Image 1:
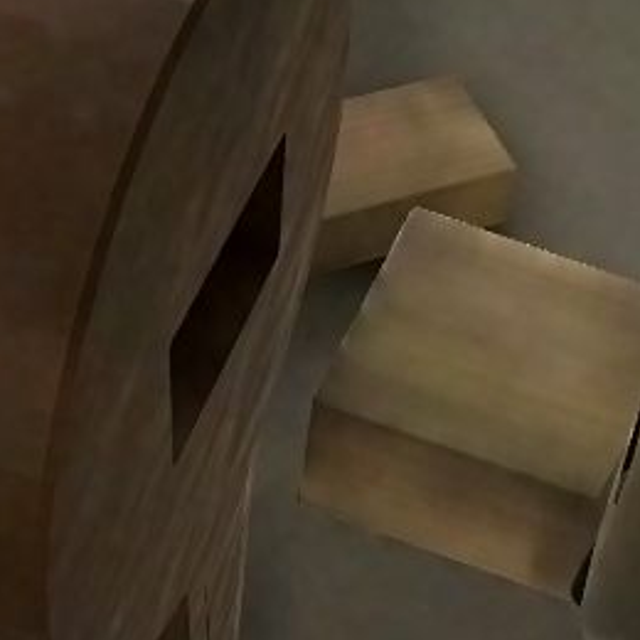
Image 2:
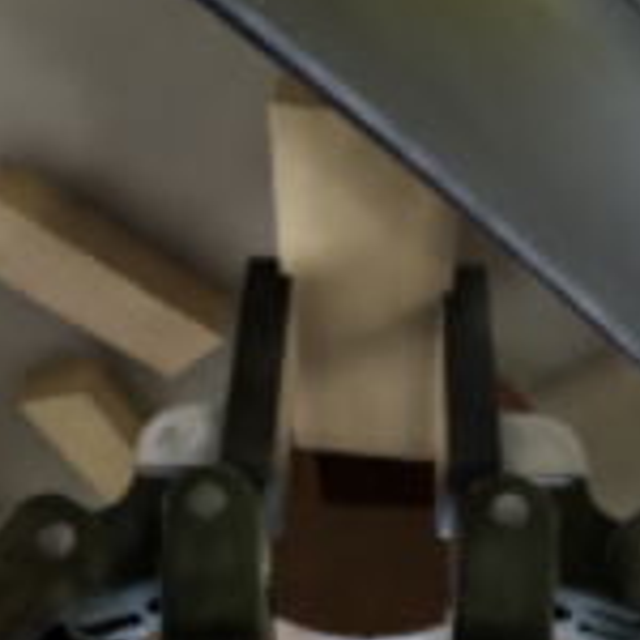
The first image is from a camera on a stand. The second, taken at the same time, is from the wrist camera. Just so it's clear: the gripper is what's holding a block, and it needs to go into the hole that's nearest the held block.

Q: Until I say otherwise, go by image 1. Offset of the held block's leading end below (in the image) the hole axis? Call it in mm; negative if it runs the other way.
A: +1.7

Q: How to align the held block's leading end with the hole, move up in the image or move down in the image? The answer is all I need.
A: Up

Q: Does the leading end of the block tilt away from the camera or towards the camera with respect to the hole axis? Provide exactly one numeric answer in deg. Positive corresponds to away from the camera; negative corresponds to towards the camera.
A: +1

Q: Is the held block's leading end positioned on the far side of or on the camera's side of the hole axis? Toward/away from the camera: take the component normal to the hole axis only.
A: Far side

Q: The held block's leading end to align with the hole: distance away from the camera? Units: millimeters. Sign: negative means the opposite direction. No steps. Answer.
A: -2.7

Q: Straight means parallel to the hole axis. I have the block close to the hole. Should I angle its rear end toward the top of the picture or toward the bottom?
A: Top

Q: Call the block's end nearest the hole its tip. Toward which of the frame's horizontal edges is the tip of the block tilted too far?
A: Toward the top edge

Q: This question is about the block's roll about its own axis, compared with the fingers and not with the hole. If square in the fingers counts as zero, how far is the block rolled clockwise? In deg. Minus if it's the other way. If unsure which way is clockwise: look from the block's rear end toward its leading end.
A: +5

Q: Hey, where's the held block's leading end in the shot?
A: (356, 348)

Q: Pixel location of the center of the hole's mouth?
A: (231, 293)

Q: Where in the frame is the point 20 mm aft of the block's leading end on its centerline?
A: (569, 423)

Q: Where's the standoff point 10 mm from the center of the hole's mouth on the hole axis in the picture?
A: (342, 324)

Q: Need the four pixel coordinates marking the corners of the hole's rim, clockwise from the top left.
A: (286, 128), (279, 254), (173, 470), (169, 346)

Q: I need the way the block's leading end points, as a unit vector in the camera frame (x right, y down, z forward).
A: [-0.94, -0.33, 0.03]

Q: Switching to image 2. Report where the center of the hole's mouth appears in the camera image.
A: (372, 470)

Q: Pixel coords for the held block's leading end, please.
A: (368, 423)

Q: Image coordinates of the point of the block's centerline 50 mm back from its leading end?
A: (372, 225)

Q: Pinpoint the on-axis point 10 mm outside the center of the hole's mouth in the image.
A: (369, 441)

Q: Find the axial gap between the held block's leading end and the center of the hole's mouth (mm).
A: 11.4 mm

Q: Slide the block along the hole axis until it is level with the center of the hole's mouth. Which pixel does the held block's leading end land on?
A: (371, 456)

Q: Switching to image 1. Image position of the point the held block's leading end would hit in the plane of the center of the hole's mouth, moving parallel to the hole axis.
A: (232, 314)

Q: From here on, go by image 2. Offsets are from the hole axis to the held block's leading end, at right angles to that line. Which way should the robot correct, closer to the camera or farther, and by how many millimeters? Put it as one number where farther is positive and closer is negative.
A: -3.2 mm

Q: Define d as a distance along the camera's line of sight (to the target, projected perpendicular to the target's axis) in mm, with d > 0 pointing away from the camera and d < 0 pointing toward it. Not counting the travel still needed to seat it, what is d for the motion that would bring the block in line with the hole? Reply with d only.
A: -3.2
